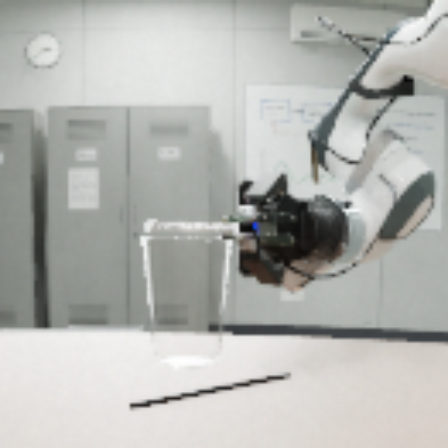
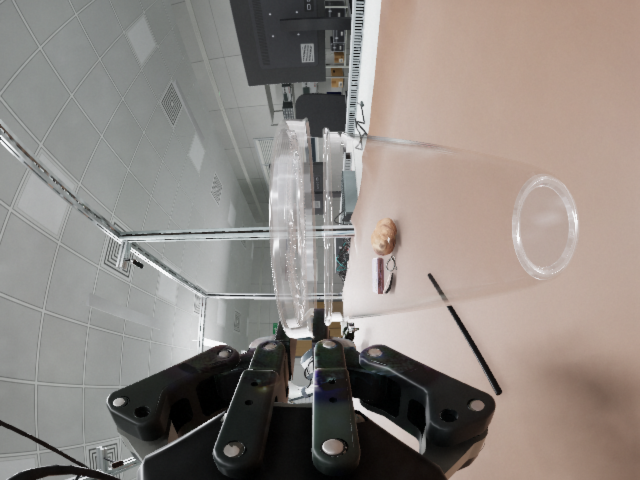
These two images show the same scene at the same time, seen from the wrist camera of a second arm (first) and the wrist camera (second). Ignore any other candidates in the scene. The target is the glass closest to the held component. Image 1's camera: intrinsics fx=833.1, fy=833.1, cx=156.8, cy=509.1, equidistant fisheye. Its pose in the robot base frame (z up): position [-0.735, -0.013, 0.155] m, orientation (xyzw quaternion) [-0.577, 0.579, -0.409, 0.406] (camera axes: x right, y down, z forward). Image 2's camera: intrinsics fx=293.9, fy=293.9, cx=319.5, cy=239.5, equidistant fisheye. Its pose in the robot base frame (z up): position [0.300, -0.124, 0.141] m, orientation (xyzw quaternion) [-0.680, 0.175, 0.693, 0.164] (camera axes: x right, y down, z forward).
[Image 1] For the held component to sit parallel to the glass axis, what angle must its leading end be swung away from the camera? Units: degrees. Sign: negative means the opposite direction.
-1

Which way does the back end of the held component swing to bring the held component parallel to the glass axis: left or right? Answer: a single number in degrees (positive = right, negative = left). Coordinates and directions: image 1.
-1

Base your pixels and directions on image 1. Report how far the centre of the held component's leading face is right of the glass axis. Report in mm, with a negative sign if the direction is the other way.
+5.5

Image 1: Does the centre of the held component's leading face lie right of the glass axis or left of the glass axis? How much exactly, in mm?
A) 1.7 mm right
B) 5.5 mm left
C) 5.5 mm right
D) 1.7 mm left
C

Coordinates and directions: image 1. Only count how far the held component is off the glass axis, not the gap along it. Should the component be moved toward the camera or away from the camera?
toward the camera

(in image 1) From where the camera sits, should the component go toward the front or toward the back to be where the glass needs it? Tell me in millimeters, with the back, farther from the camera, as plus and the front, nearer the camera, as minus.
-9.8 mm
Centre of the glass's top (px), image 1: (187, 237)
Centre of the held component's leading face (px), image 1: (192, 232)
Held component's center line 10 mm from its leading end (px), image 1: (192, 223)
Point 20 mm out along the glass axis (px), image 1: (187, 218)
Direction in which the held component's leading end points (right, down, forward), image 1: [-0.02, 0.94, 0.35]
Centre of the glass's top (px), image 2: (323, 227)
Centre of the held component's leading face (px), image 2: (312, 227)
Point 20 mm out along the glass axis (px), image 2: (283, 227)
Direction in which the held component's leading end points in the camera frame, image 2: [1.00, -0.04, -0.02]
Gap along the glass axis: 4.8 mm
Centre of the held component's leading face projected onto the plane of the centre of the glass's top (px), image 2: (323, 227)
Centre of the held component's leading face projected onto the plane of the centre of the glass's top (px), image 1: (192, 236)
